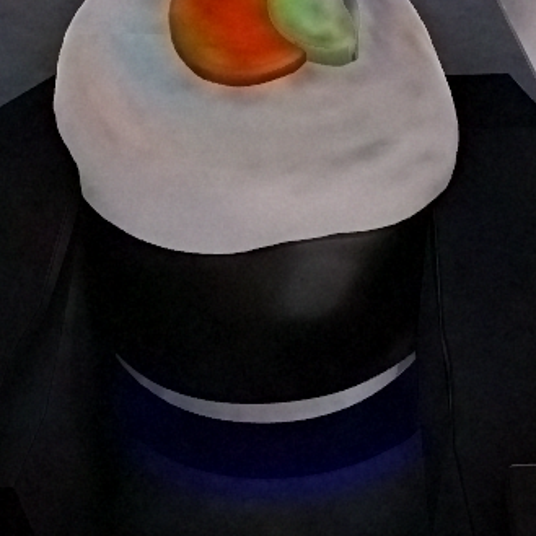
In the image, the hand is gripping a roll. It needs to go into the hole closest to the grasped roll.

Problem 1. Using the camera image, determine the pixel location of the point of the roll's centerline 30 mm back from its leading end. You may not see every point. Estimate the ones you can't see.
[259, 73]
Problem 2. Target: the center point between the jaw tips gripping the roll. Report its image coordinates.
[258, 161]
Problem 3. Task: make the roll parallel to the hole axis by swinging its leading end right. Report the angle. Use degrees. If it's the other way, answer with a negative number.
-7.6
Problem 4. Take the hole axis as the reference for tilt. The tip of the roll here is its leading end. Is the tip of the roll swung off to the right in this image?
Yes.
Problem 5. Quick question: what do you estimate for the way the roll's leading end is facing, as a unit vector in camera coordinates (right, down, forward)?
[-0.01, 0.74, 0.67]
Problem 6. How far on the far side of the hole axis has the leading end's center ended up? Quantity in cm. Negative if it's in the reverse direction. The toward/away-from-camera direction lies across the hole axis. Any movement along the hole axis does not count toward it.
0.2
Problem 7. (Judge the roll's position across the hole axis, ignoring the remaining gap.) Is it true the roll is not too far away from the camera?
No
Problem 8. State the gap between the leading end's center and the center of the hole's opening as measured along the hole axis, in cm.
0.3 cm
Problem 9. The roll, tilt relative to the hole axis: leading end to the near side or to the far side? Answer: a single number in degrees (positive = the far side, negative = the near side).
-0.8
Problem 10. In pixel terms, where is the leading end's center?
[269, 277]
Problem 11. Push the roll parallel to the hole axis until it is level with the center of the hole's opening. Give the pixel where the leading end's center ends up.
[267, 290]
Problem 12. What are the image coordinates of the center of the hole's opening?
[269, 308]
